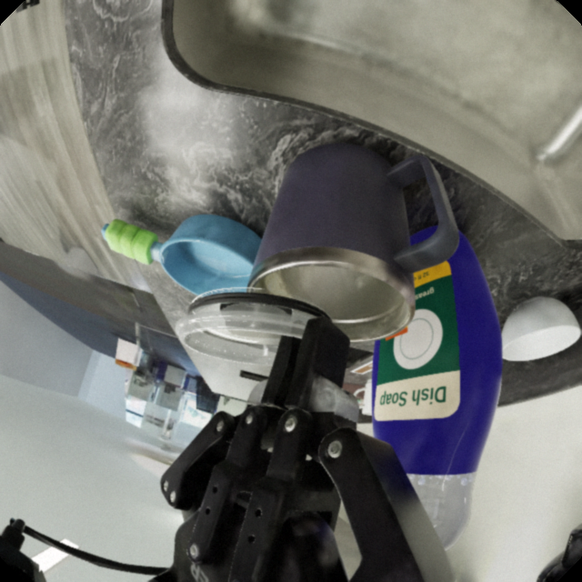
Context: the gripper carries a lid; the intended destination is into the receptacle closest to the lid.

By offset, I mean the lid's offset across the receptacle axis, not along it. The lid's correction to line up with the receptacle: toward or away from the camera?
Toward

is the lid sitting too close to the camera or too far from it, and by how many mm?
too far from the camera, 10.3 mm

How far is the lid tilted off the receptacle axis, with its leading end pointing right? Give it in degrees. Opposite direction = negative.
-8

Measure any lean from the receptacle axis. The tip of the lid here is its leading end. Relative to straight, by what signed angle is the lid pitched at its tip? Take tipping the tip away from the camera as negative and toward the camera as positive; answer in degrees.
+4°

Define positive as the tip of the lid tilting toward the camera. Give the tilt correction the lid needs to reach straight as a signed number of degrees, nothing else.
-4

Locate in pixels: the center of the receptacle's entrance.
[329, 313]

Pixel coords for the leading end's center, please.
[260, 318]

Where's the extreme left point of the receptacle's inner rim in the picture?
[251, 298]

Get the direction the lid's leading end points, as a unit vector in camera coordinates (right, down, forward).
[0.05, -0.90, 0.43]

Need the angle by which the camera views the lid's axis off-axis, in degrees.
71°

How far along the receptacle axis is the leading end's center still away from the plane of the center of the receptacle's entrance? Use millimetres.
5.9 mm

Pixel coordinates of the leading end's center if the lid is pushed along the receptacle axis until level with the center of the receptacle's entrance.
[262, 308]

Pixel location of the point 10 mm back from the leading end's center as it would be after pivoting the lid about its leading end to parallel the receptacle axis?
[255, 334]

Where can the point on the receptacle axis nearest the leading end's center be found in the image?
[327, 323]
